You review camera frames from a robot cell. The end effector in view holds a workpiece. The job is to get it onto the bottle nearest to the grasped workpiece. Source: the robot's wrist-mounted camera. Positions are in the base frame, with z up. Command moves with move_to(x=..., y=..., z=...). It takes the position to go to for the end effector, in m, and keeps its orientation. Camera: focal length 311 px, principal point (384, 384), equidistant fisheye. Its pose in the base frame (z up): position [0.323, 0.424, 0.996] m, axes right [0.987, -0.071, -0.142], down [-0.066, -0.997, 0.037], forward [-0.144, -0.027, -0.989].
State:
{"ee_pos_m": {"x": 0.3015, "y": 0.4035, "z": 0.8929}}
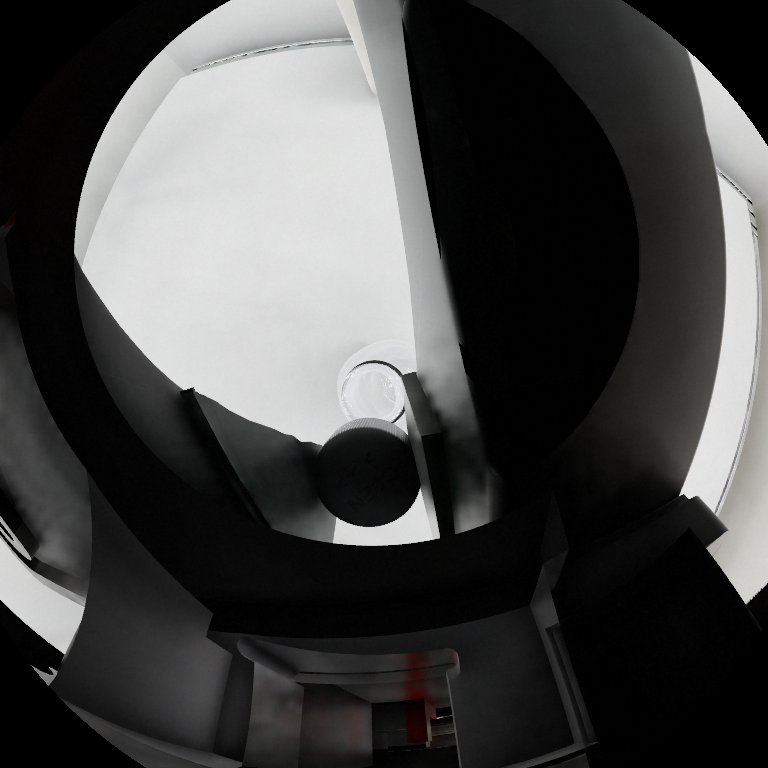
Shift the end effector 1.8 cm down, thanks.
move_to(x=0.3015, y=0.4035, z=0.8749)
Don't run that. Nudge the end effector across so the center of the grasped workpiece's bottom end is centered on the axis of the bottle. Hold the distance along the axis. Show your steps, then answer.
Now at {"x": 0.3015, "y": 0.4035, "z": 0.8929}
Move by {"x": -0.0049, "y": 0.0188, "z": 0.0000}
x: 0.3015 - 0.0049 = 0.2966
y: 0.4035 + 0.0188 = 0.4223
z: 0.8929 + 0.0000 = 0.8929
So: move_to(x=0.2966, y=0.4223, z=0.8929)
